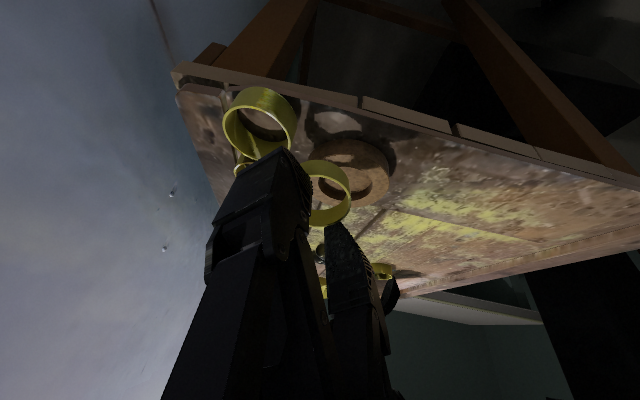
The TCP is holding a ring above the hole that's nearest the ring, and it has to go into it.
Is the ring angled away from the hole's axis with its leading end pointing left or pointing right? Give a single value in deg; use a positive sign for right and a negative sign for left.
-4

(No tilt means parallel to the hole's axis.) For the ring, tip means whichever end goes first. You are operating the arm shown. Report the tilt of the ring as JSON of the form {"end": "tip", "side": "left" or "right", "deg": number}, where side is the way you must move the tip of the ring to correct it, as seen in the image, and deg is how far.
{"end": "tip", "side": "right", "deg": 4}

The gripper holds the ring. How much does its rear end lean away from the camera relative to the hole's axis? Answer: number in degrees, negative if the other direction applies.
-17

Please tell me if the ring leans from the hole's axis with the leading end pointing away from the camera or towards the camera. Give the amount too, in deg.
17° away

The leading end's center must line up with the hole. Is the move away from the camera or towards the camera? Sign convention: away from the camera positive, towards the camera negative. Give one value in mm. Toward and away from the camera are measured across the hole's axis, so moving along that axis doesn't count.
22.1

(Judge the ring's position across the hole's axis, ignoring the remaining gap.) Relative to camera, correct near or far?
Far
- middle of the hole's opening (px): (344, 185)
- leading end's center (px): (318, 187)
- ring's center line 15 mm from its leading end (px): (317, 199)
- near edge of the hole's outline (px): (348, 167)
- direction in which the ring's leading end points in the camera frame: [0.05, -0.64, 0.77]
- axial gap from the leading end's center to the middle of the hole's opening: 22.5 mm
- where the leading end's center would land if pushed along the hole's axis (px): (321, 167)
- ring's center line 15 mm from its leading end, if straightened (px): (315, 203)
